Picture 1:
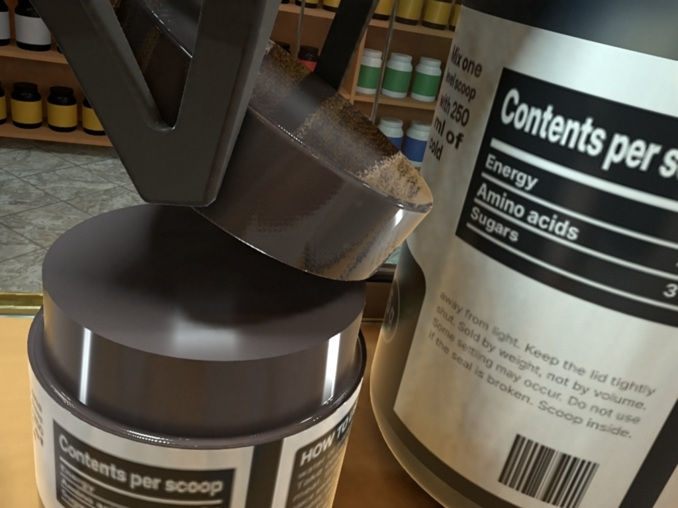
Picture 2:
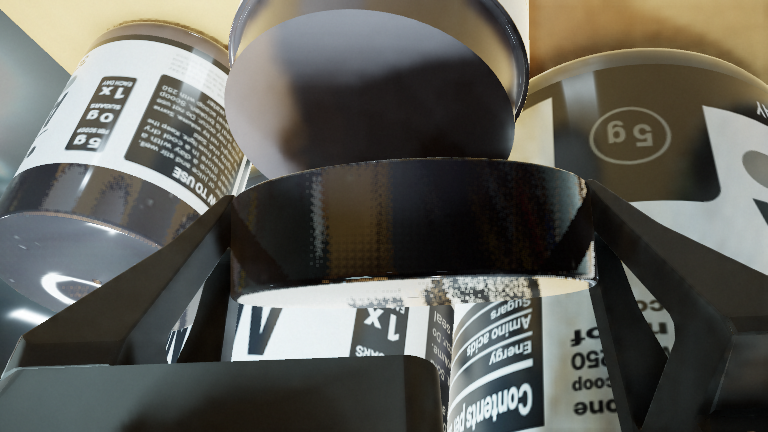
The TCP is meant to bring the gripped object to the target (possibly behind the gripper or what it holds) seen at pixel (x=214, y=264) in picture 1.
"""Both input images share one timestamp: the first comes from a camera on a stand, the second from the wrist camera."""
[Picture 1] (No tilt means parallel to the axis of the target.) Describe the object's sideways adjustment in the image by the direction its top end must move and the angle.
Left, 27°

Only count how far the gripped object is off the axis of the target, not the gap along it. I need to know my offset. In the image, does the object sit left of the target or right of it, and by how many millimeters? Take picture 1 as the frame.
Right of it, 5.4 mm

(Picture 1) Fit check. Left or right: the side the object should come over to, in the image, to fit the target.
Left

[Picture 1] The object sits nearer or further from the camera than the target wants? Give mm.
Further, 13.2 mm.

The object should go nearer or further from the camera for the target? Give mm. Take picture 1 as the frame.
Nearer, 13.2 mm.

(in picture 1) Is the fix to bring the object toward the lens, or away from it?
Toward the lens, 13.2 mm.
